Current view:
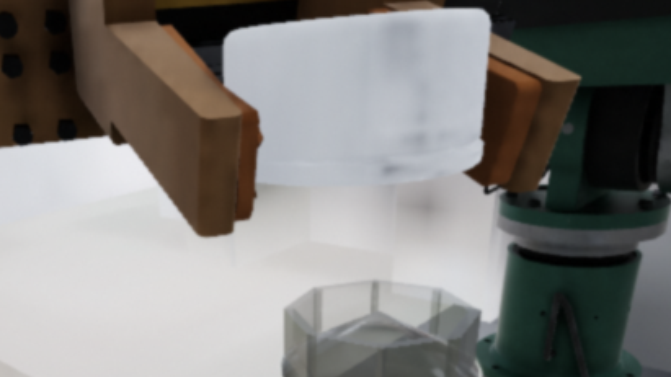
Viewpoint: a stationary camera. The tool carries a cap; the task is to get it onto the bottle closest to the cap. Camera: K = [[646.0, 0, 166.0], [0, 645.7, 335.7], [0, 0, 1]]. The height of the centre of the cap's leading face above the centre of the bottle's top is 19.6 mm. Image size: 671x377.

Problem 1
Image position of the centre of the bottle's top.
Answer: (378, 309)

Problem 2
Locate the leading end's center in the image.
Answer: (345, 163)

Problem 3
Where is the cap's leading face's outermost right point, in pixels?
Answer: (480, 159)

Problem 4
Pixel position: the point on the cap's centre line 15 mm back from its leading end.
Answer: (350, 30)

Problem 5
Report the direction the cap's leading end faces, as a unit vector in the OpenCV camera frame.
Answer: [0.07, 0.92, 0.39]

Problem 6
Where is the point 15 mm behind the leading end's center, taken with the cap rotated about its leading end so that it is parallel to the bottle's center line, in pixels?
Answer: (348, 30)

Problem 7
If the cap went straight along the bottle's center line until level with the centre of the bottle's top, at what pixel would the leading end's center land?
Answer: (341, 310)

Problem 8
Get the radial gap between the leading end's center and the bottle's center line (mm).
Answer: 4.8 mm
